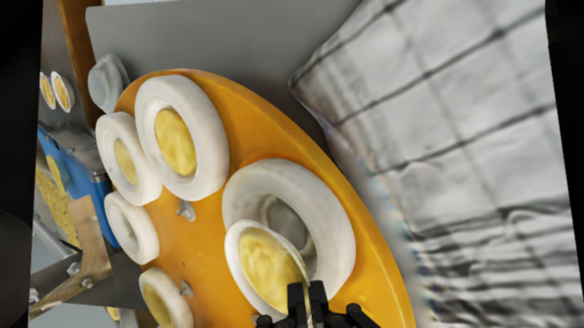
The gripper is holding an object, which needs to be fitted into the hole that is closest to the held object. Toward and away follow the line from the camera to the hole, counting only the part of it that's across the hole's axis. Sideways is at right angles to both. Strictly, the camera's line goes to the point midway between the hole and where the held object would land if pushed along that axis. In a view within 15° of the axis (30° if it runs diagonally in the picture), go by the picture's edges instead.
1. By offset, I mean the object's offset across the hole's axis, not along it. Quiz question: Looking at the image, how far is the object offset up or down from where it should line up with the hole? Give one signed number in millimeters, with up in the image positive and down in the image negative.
-14 mm
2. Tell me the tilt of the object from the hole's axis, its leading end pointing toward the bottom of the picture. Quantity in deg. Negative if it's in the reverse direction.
1
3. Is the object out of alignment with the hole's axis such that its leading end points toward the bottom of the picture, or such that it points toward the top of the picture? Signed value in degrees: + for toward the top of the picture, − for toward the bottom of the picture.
-1
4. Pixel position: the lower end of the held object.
[279, 262]
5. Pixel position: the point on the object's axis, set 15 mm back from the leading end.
[263, 275]
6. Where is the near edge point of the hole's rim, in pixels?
[299, 216]
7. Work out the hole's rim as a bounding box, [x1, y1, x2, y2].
[237, 191, 317, 286]
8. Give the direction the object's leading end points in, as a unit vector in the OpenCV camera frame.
[0.63, -0.31, 0.71]
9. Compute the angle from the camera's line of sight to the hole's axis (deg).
55°
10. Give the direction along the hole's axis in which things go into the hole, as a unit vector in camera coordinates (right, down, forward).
[0.61, -0.32, 0.72]
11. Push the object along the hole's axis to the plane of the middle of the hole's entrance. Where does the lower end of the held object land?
[283, 258]
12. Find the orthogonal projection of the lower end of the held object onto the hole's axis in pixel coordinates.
[268, 243]
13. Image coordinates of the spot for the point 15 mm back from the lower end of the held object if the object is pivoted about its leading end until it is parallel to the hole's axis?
[263, 275]
